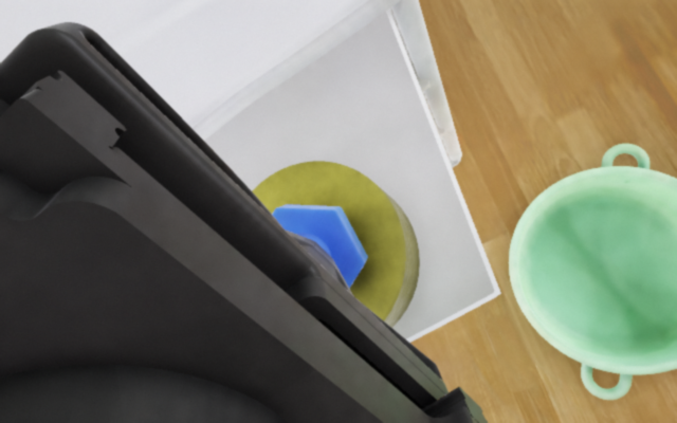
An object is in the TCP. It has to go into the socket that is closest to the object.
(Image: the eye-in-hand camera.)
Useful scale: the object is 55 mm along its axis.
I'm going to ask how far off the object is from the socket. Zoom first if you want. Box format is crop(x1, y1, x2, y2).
crop(210, 140, 480, 410)
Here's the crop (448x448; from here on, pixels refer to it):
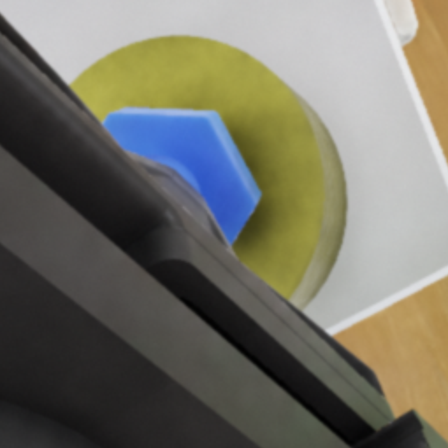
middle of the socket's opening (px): (161, 192)
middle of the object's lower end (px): (169, 189)
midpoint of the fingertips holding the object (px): (136, 218)
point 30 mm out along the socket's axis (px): (112, 182)
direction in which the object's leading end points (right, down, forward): [0.17, -0.11, 0.98]
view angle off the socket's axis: 24°
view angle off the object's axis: 18°
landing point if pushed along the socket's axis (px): (182, 192)

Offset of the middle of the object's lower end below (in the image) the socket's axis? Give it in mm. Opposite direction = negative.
-1.4

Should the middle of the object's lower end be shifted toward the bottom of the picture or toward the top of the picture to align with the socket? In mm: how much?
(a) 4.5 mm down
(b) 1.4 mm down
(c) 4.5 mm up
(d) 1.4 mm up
b

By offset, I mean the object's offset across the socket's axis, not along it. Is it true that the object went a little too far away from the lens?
No

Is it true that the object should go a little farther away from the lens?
Yes

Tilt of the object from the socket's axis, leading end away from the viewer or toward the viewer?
away

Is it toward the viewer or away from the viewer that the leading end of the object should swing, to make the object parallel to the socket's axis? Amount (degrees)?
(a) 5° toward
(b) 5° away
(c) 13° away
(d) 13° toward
d

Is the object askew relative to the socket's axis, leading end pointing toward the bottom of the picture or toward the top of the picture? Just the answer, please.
up

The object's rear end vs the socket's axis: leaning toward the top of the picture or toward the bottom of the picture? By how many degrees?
down, 14°
